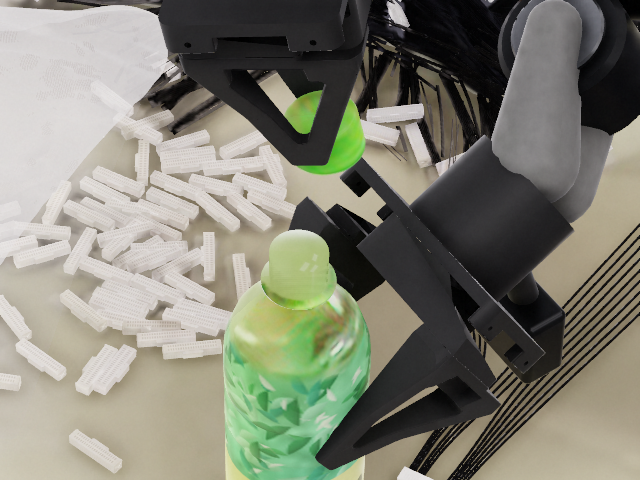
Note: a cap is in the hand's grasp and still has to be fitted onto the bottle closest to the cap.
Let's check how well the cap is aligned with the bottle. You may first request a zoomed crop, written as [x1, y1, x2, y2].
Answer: [230, 40, 500, 310]
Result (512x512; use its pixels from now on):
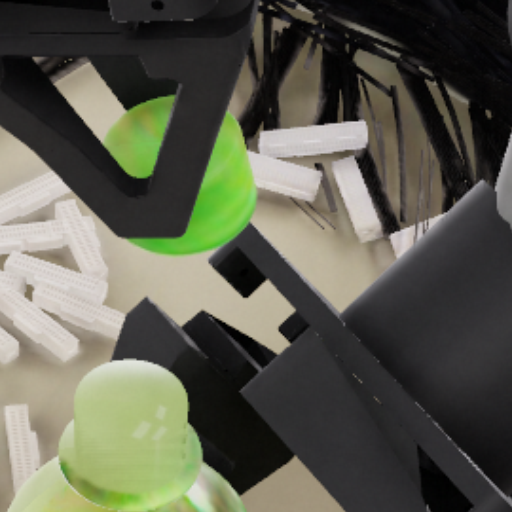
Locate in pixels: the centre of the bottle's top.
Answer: (131,401)
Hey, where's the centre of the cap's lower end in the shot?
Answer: (186,207)
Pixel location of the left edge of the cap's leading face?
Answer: (114,214)
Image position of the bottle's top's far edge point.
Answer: (133,359)
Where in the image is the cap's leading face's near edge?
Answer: (183,257)
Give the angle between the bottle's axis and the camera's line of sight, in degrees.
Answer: 42
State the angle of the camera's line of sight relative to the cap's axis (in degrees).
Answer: 47
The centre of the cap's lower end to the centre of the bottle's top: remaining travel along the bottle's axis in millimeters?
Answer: 44.4 mm
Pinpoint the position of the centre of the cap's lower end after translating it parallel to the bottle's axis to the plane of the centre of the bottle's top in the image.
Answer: (178,353)
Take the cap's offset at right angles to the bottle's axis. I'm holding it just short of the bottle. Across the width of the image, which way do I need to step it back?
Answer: To the left.
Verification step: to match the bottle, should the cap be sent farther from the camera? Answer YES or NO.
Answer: NO
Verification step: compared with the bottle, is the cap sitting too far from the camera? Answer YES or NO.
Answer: YES
